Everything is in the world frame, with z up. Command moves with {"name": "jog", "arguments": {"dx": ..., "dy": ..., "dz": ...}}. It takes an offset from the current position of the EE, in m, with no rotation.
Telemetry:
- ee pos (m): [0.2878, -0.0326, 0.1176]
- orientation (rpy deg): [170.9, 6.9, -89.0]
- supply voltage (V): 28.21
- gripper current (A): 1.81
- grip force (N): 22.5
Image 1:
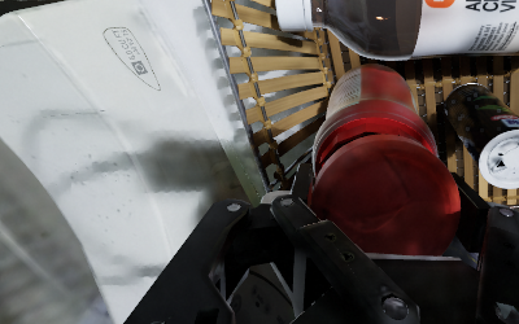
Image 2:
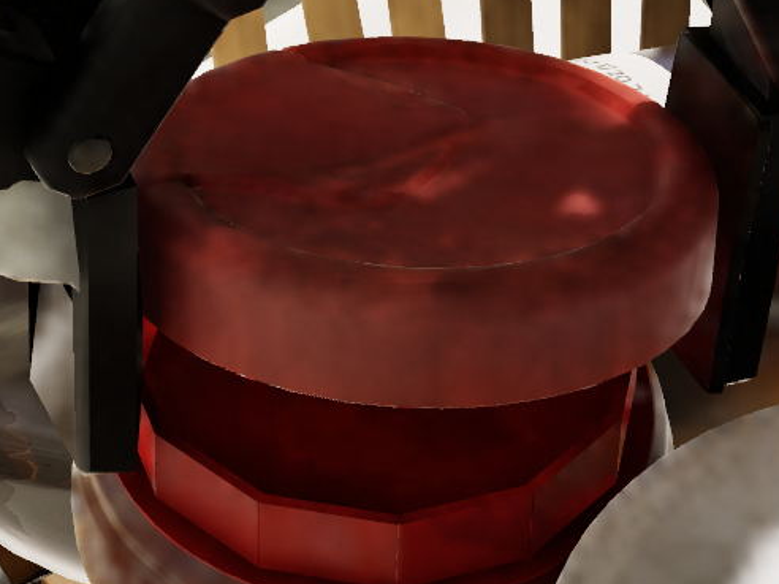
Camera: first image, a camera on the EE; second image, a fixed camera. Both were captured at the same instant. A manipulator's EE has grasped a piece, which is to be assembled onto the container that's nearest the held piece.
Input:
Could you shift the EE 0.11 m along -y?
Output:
{"name": "jog", "arguments": {"dx": 0.0000, "dy": -0.1100, "dz": 0.0000}}
